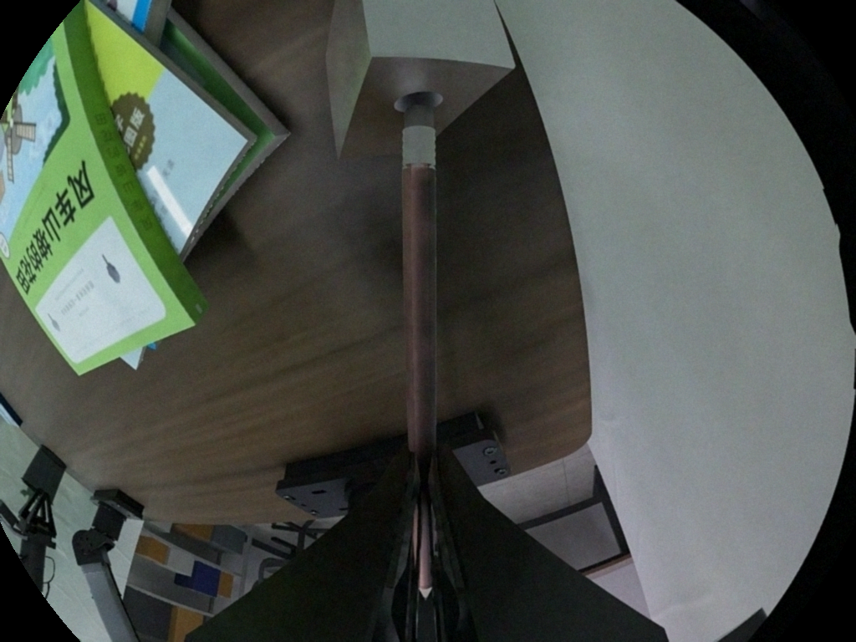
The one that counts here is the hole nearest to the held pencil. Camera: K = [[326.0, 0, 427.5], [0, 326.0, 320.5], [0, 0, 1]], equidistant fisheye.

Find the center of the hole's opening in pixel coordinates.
[418, 102]
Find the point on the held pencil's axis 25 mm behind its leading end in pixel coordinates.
[419, 207]
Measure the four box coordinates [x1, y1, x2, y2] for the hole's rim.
[394, 91, 442, 112]
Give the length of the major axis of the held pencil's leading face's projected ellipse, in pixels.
29
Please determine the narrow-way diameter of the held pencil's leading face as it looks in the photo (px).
11
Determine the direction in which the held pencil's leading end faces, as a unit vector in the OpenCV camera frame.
[-0.01, -0.97, -0.24]
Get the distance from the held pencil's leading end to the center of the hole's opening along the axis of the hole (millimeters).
0.7
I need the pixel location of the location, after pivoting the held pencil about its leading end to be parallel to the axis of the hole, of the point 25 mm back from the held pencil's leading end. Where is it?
[436, 206]
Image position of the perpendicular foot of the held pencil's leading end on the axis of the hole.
[419, 105]
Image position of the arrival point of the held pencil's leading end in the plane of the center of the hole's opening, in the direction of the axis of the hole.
[418, 106]
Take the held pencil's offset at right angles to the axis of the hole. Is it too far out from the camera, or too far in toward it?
Too far out from the camera, 2.2 mm.
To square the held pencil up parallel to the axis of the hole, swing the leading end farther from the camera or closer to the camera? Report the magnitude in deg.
1° farther
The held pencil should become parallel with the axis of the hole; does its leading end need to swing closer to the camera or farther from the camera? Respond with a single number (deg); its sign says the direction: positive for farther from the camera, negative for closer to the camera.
1
